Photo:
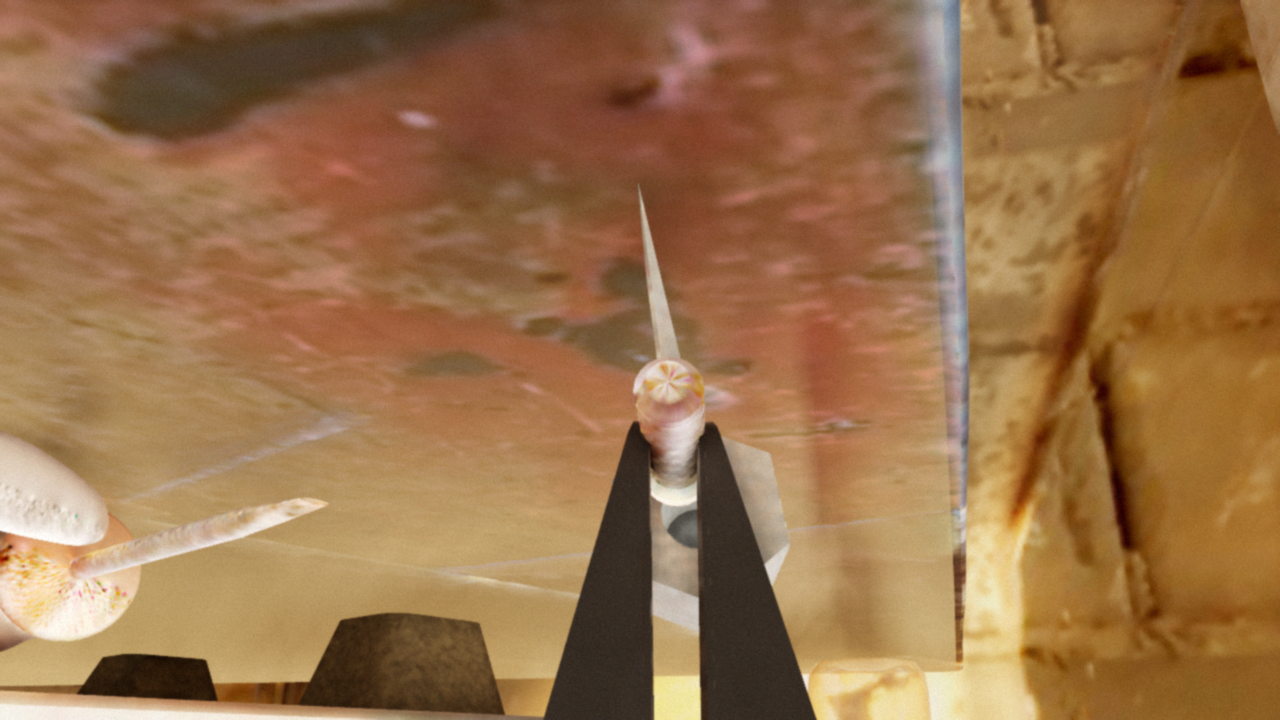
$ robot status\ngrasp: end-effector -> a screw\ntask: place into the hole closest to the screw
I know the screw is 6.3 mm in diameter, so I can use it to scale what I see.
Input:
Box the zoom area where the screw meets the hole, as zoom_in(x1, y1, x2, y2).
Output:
zoom_in(560, 360, 830, 630)
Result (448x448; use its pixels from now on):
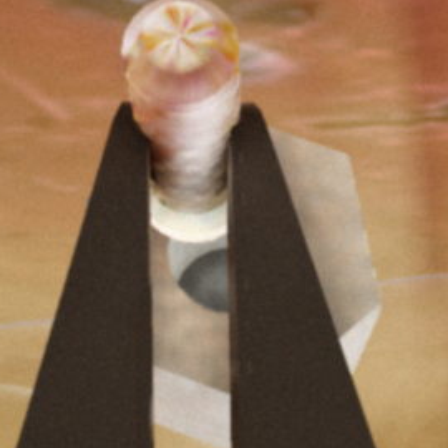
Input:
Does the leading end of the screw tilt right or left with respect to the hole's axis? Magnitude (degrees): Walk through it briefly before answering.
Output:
Leading end at [194, 191]
20 mm back along its center line: [182, 65]
If it were straight, that would be at [189, 70]
The difference has a component of 7.3 px left
At about 22.62 px/mm, that's 7.3 / 22.62 = 0.3 mm
Its back end leans asin(0.3 / 20) = 1° that way, so its leading end points right
=> right, 1°
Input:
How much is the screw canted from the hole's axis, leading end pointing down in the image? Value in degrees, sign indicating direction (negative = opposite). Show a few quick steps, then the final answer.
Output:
Leading end at [194, 191]
20 mm back along its center line: [182, 65]
If it were straight, that would be at [189, 70]
The difference has a component of 4.8 px up in the image
At about 21.32 px/mm, that's 4.8 / 21.32 = 0.2 mm
Its back end leans asin(0.2 / 20) = 1° that way, so its leading end points down in the image
=> +1
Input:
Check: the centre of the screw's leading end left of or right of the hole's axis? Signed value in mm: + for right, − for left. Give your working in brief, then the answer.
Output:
Leading end at [194, 191], hole at [231, 250]
Gap along the axis ≈ 2.3 mm
Pushed straight in, it lands at [195, 202]
Its miss has a component of 35.0 px left
Scale that way ≈ 17.86 px/mm
Offset = 35.0 / 17.86 = 2.0 mm
=> -2.0
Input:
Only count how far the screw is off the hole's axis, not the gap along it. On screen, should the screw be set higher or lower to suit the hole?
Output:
lower
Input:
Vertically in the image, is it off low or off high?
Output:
High
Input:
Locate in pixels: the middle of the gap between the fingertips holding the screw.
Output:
[189, 94]
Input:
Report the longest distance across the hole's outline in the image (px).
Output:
128 px
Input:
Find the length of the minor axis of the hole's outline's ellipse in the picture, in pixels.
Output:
124 px
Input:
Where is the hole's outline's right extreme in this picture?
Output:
[295, 249]
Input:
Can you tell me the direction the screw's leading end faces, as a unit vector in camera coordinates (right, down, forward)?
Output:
[0.06, 0.38, 0.92]
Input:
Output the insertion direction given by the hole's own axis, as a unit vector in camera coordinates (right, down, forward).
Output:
[0.05, 0.37, 0.93]
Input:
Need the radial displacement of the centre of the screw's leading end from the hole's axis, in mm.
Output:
3.4 mm
